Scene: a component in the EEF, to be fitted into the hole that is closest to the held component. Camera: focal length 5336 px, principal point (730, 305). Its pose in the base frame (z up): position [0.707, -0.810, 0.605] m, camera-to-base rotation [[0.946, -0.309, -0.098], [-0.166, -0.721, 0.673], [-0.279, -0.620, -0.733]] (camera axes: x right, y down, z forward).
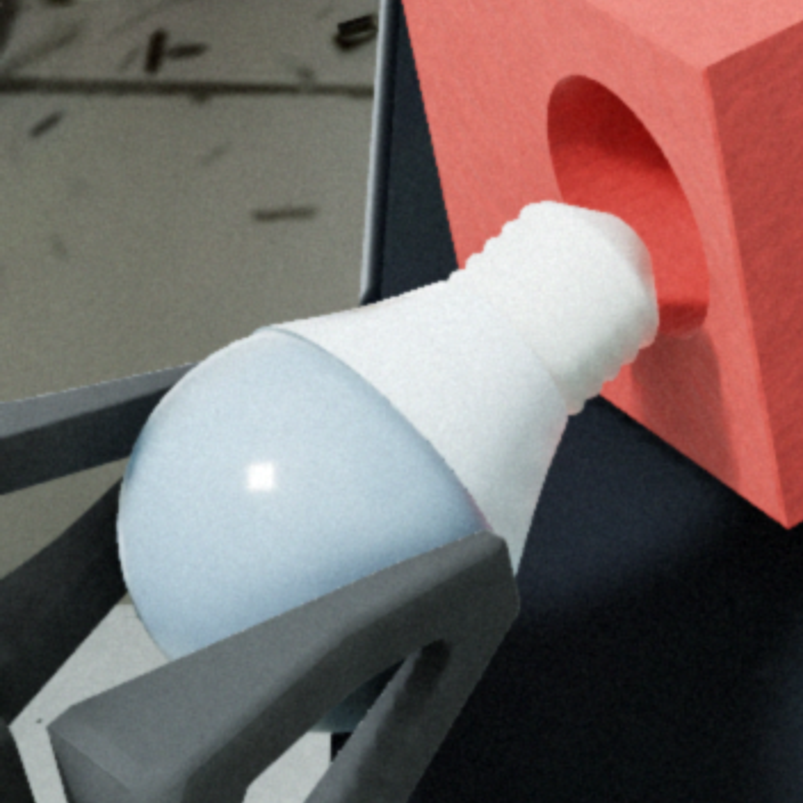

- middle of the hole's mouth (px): (626, 207)
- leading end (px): (625, 240)
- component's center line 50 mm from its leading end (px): (374, 473)
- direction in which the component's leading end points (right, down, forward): [0.68, -0.64, 0.37]
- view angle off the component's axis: 69 degrees
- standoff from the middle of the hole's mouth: 4 mm
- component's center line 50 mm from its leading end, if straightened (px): (322, 391)
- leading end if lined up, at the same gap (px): (601, 220)
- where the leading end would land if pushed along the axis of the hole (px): (651, 228)

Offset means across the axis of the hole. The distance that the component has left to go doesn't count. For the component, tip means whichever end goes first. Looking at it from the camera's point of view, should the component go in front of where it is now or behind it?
behind

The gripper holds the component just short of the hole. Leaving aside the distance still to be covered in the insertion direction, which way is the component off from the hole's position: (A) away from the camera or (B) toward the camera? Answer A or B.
B

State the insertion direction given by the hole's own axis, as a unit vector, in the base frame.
[0.86, 0.44, -0.27]

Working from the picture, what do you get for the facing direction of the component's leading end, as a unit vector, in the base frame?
[0.80, 0.60, -0.06]
